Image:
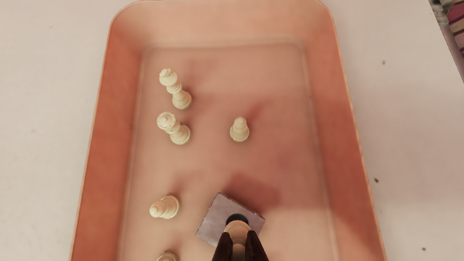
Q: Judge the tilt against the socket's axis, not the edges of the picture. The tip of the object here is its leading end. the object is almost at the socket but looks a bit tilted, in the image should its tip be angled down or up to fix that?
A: its tip should be angled down.

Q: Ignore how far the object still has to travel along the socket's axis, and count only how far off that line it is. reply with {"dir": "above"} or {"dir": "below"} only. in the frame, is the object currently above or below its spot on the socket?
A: {"dir": "above"}

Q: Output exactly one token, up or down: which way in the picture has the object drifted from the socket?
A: up
